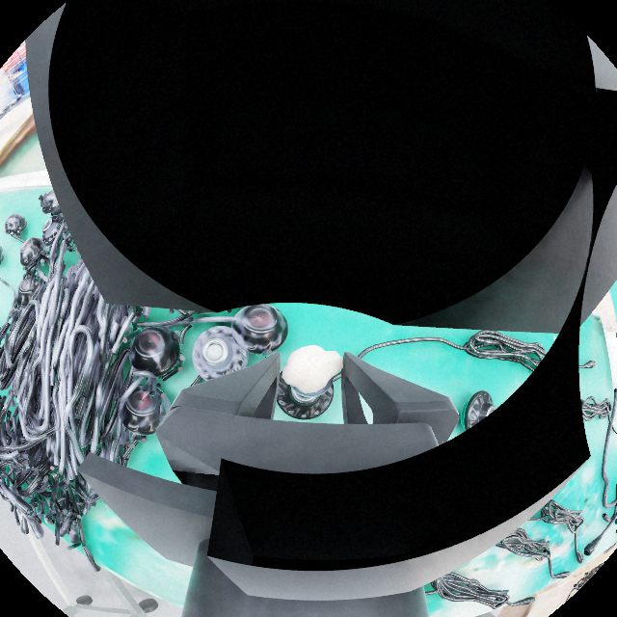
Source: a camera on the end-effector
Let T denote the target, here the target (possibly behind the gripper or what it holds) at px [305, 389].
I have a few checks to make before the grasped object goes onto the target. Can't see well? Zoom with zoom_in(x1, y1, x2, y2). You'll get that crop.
zoom_in(260, 330, 360, 430)
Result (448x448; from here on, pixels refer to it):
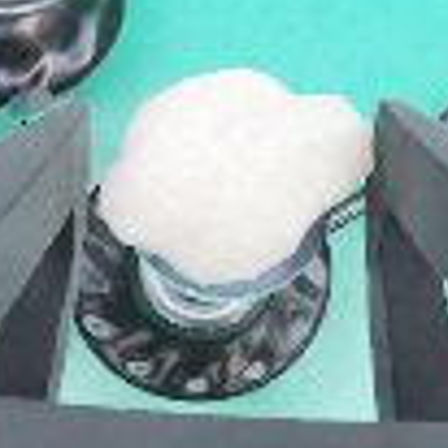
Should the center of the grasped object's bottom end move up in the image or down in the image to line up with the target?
Down
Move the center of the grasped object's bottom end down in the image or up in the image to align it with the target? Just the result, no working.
Down
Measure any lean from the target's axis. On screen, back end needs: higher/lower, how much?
Lower, 4°
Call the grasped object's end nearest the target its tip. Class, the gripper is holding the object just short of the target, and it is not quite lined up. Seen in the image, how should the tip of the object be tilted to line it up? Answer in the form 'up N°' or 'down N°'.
up 4°
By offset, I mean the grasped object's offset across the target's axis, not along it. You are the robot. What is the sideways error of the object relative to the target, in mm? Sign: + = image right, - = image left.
+1.2 mm
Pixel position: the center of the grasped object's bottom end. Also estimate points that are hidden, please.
[226, 201]
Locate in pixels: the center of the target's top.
[203, 267]
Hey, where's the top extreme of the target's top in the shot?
[203, 202]
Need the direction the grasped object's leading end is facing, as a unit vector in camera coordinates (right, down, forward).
[-0.02, 0.41, 0.91]
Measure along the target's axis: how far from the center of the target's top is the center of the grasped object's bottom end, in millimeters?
Can't tell exactly when looking along the axis: roughly 16 to 34 mm. A side view would help.
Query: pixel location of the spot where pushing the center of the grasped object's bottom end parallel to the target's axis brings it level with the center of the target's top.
[212, 222]
